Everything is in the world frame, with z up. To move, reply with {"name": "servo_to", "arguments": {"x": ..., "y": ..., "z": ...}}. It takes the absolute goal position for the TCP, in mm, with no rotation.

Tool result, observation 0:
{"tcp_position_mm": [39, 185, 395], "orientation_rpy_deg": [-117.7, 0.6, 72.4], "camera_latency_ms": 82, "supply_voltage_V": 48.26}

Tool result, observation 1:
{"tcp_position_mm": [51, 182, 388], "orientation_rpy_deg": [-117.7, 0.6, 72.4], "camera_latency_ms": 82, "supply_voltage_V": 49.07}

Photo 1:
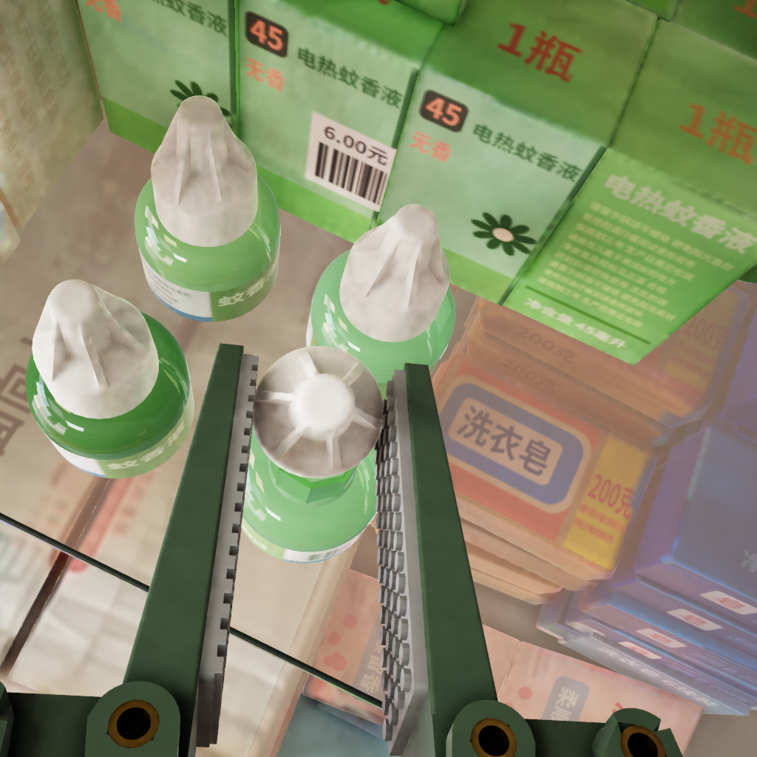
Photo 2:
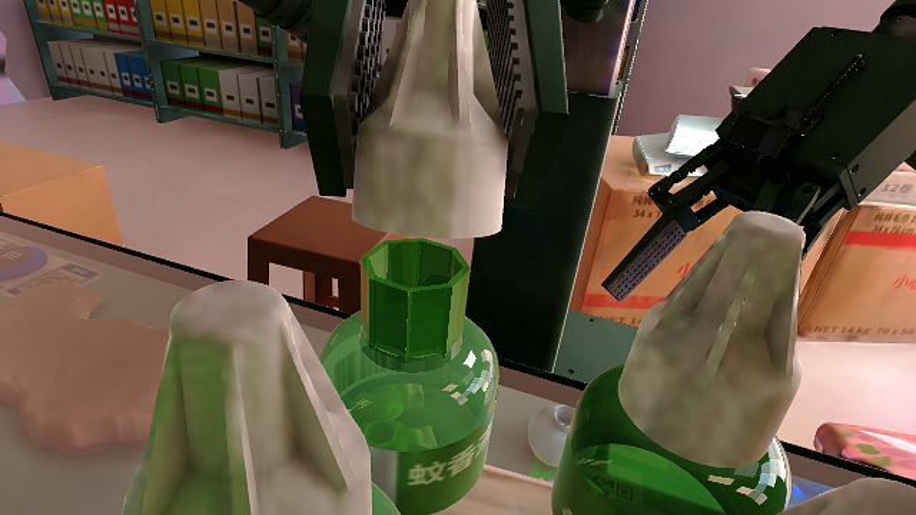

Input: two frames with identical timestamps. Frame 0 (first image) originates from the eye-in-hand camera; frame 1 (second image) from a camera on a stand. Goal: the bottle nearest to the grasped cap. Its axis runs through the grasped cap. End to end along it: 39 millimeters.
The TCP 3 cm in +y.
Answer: {"name": "servo_to", "arguments": {"x": 51, "y": 212, "z": 388}}
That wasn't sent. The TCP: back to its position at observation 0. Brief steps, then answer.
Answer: Now at [51, 182, 388]
Move by [-12, 3, 7]
x: 51 - 12 = 39
y: 182 + 3 = 185
z: 388 + 7 = 395
=> {"name": "servo_to", "arguments": {"x": 39, "y": 185, "z": 395}}
